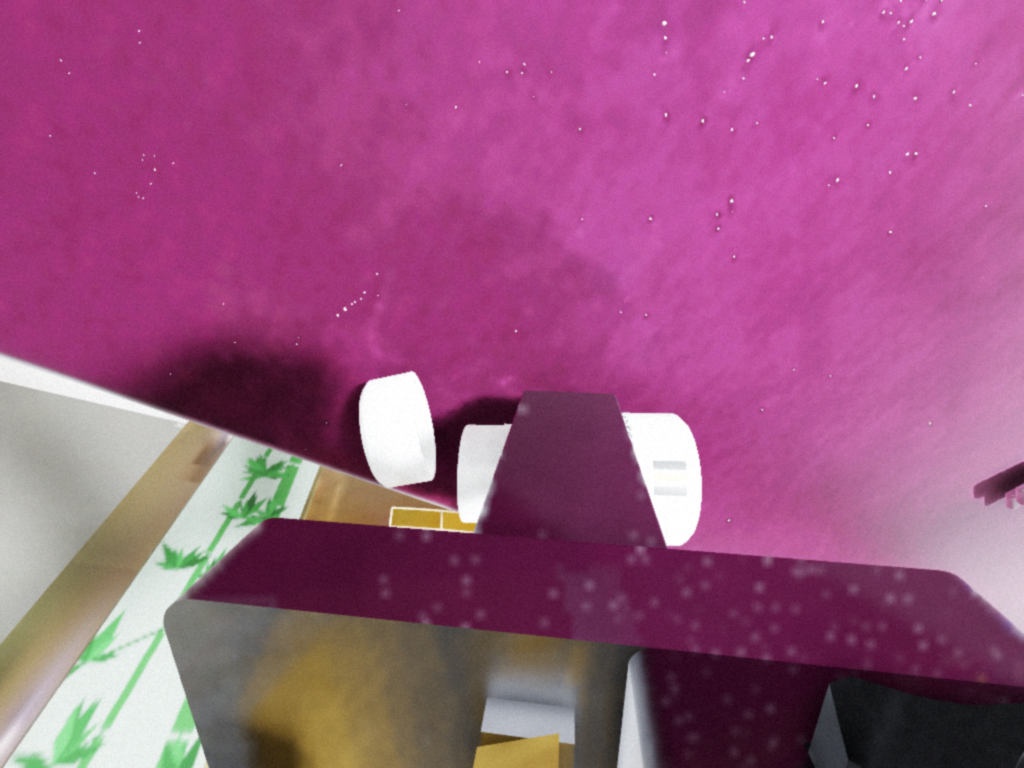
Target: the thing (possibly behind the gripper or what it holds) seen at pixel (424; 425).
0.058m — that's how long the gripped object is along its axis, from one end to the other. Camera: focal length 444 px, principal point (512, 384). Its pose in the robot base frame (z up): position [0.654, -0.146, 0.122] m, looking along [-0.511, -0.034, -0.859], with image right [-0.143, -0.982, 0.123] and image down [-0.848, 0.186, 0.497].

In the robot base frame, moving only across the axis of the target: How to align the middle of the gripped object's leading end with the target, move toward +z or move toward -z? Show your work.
Move toward the bottom of the picture ≈ -15.0 mm, along [-0.80, 0.00, 0.60]
Move further from the camera ≈ 3.5 mm, along [-0.60, 0.00, -0.80]
z: -15.0 × 0.6 + 3.5 × -0.8 = -11.8 mm
Final answer: -z
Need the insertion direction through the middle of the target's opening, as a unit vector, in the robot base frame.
[0.00, 1.00, 0.00]
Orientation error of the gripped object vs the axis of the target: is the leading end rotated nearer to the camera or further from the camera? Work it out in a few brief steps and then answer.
If it were straight, the gripped object would be seen about 84° from end-on
It's seen about 81° from end-on
Its tail end leans 84 - 81 = 3° nearer to the camera, so its leading end points further from the camera
Final answer: further
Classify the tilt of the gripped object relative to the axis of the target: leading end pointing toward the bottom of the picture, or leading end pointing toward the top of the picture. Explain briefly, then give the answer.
Leading end at (465, 472)
50 mm back along its center line: (651, 477)
If it were straight, that would be at (643, 437)
The difference has a component of 38.9 px toward the bottom of the picture
At about 3.76 px/mm, that's 38.9 / 3.76 = 10.3 mm
Its tail end leans asin(10.3 / 50) = 12° that way, so its leading end points toward the top of the picture
Final answer: up
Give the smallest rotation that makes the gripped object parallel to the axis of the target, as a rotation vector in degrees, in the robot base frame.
[10, 0, 7]
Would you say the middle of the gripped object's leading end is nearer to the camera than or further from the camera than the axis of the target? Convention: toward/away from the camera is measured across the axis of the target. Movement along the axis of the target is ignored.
nearer
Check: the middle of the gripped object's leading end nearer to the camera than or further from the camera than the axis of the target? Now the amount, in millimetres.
nearer, 3.5 mm
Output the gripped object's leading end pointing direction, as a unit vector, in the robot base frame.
[0.13, 0.98, -0.17]
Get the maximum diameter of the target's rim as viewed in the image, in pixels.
93 px
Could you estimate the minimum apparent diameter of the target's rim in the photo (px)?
17 px
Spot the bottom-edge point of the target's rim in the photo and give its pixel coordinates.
(432, 471)
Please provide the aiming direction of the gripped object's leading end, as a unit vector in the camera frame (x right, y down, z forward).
[-1.00, -0.01, 0.05]
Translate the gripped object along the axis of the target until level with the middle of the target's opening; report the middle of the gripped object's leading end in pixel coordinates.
(431, 479)
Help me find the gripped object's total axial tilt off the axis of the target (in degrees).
12 degrees
